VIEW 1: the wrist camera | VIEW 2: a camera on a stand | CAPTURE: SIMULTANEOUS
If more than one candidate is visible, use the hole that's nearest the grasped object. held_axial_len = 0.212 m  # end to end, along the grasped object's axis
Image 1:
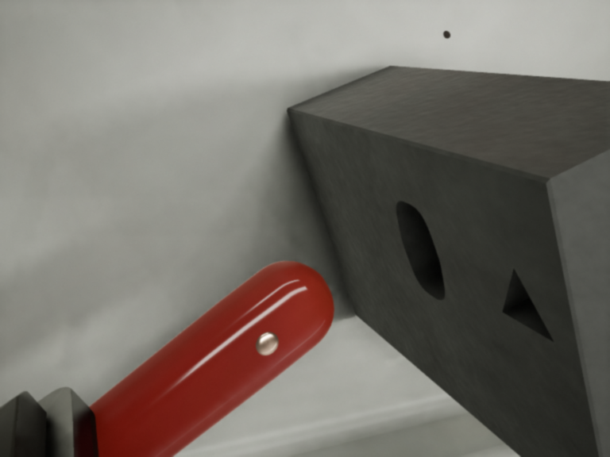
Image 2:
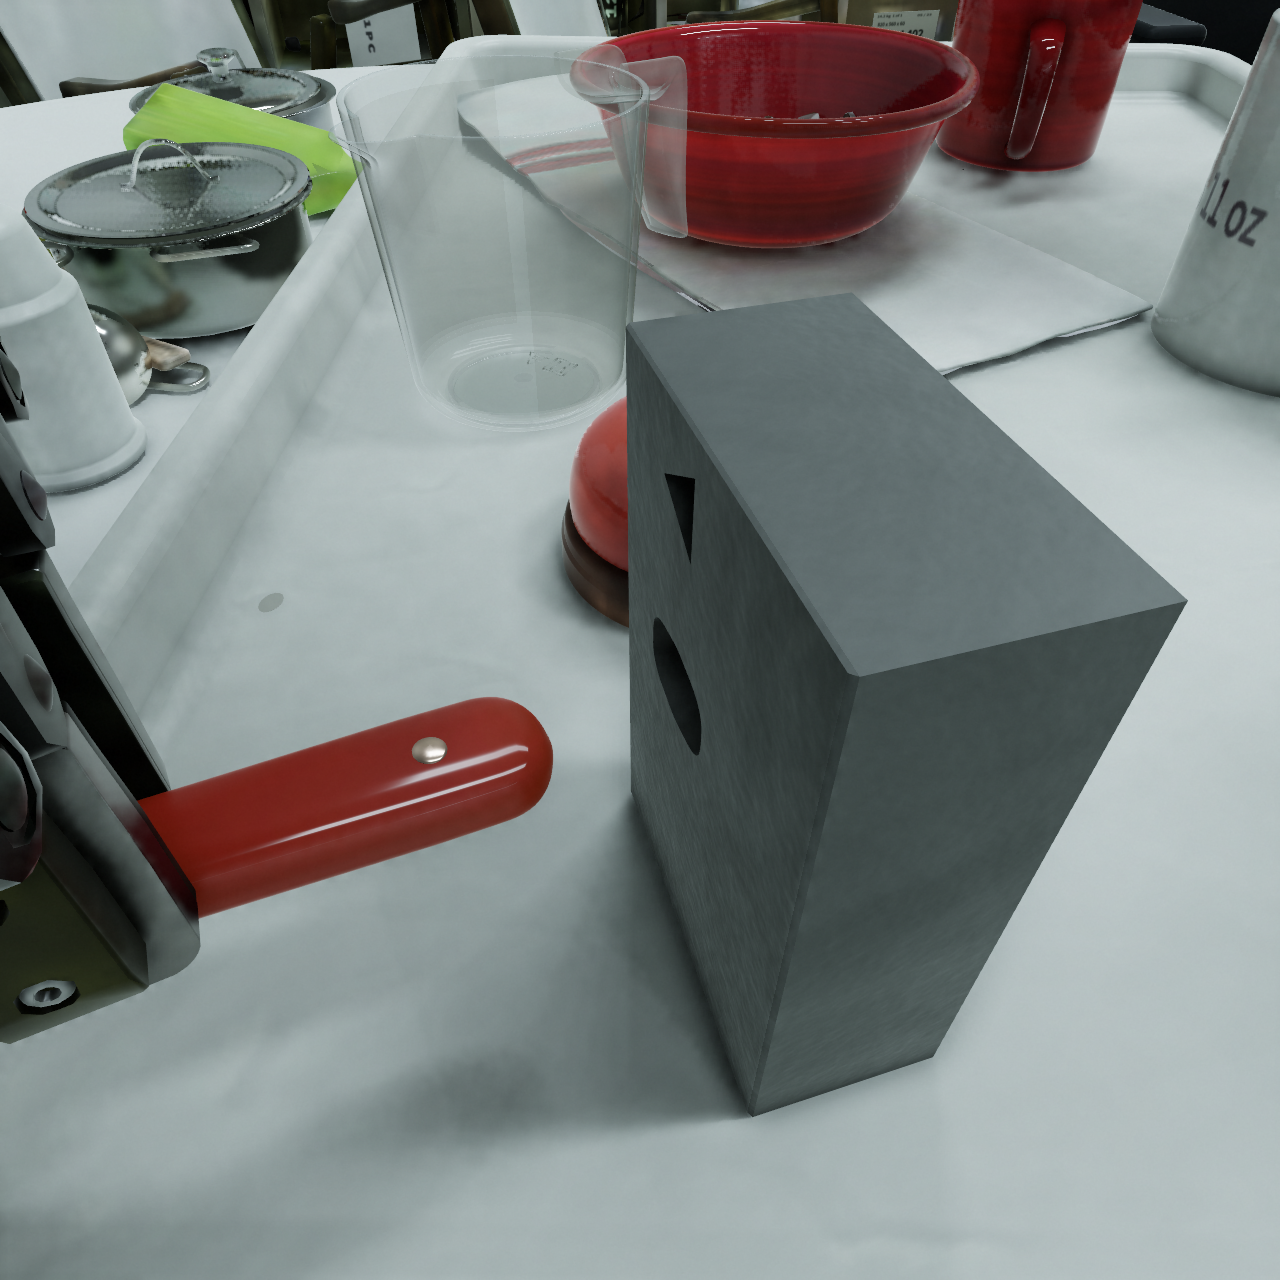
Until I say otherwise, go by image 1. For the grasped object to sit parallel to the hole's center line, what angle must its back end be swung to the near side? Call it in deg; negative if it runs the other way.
-1

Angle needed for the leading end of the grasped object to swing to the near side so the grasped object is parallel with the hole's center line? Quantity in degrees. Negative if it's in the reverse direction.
+1

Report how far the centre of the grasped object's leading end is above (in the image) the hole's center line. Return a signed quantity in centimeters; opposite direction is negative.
+0.32

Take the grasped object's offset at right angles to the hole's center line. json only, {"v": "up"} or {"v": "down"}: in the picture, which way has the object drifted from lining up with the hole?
{"v": "up"}

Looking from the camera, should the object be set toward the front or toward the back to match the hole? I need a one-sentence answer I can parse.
It should be set toward the front.

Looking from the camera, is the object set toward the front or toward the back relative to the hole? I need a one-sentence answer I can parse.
It is set toward the back.

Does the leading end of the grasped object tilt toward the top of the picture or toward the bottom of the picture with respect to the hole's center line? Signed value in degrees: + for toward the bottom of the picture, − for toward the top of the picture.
-12

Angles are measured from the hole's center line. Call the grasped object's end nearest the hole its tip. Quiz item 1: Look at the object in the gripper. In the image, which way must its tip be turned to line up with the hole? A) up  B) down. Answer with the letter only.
B
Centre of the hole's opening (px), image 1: (420, 251)
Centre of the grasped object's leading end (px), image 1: (323, 280)
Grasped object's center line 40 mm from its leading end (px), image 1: (155, 412)
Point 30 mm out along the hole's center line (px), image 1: (284, 318)
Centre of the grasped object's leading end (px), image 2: (547, 740)
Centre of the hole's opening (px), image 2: (675, 684)
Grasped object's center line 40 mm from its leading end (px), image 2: (251, 831)
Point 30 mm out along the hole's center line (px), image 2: (464, 732)
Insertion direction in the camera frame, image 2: [0.96, -0.20, 0.21]
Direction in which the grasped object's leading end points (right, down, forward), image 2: [0.89, -0.24, 0.39]
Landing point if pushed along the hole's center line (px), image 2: (673, 711)
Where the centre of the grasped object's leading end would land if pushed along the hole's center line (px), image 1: (404, 241)
